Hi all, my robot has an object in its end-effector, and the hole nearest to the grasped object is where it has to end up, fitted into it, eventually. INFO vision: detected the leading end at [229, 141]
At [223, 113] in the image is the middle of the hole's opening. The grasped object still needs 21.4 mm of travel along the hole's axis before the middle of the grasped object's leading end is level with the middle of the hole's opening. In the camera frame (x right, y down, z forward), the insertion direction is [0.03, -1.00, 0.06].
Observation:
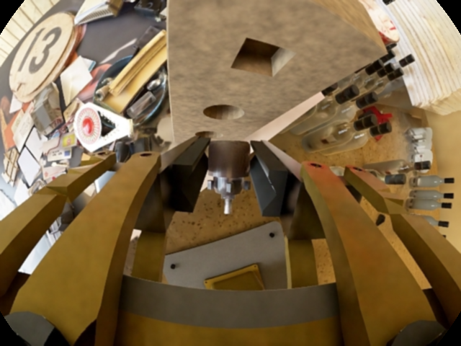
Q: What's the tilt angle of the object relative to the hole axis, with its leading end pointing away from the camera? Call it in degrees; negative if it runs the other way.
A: -9.2
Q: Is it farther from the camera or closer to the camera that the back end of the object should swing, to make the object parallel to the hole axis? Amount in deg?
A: 9.2° closer
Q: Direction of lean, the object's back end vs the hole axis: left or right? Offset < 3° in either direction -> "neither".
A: neither
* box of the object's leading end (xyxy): [209, 140, 249, 142]
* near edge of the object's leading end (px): [230, 140]
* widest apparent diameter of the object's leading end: 40 px
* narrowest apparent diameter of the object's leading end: 3 px
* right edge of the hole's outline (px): [244, 113]
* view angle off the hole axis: 68.3°
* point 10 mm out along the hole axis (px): [223, 126]
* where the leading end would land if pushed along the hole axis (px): [230, 112]
